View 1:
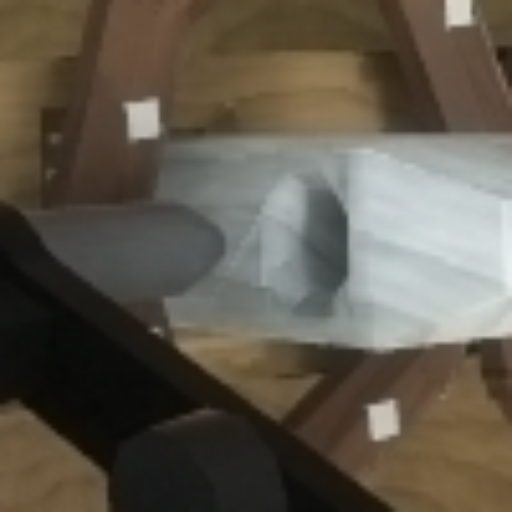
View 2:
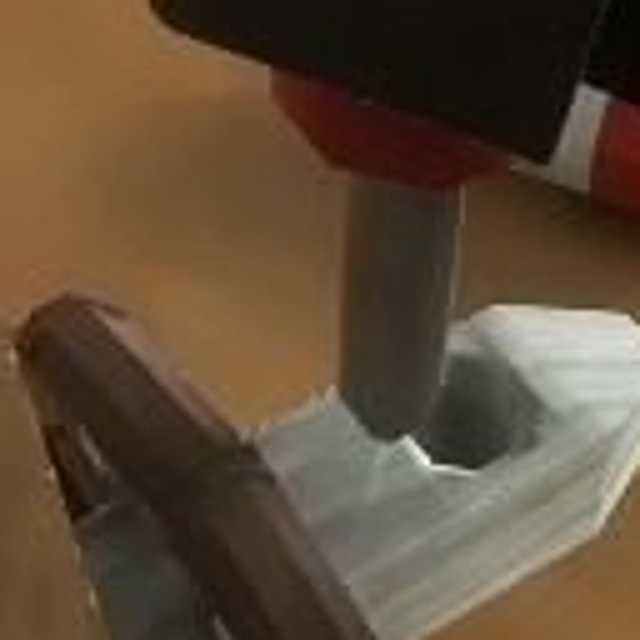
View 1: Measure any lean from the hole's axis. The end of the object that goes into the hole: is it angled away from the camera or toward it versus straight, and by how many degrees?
Away from the camera, 5°

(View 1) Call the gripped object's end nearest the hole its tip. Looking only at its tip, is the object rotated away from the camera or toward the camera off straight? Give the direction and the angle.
Away from the camera, 5°

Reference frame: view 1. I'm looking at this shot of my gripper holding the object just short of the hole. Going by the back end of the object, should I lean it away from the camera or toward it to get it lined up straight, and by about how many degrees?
Away from the camera, 5°

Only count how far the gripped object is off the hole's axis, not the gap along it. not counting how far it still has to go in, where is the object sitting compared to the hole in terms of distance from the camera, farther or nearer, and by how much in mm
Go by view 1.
farther, 5.9 mm
